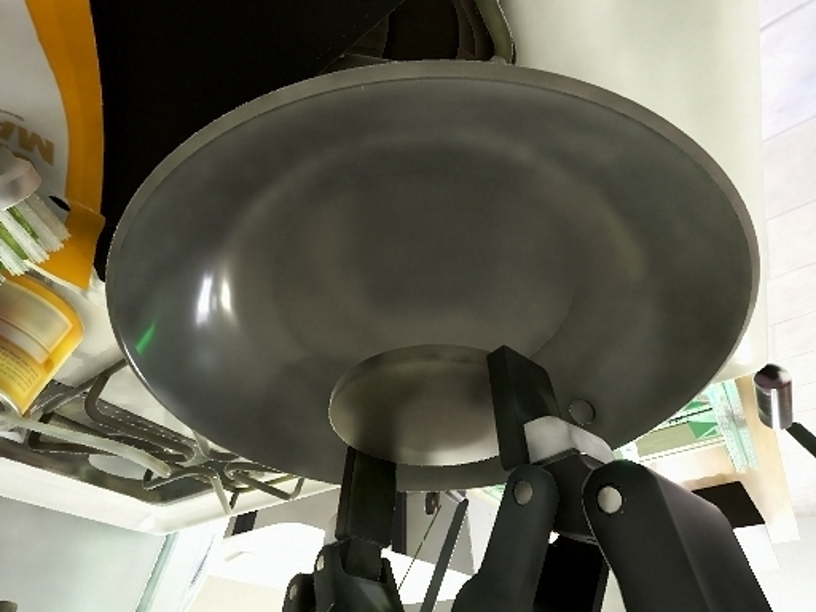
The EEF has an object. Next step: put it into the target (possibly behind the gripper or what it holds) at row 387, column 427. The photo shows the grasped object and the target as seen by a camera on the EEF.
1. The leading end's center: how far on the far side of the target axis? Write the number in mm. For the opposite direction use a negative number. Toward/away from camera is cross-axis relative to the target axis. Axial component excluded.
9.5
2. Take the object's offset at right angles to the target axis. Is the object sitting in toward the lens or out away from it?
out
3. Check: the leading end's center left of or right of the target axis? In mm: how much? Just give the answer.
Right, 2.1 mm
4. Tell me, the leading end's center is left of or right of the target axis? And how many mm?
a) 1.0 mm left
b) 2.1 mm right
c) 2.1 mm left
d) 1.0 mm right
b
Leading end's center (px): (433, 407)
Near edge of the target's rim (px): (411, 76)
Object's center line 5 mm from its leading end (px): (434, 419)
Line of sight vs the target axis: 56.8 degrees
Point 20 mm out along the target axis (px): (429, 439)
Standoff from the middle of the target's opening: 2.6 mm
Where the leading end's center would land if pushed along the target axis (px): (433, 401)
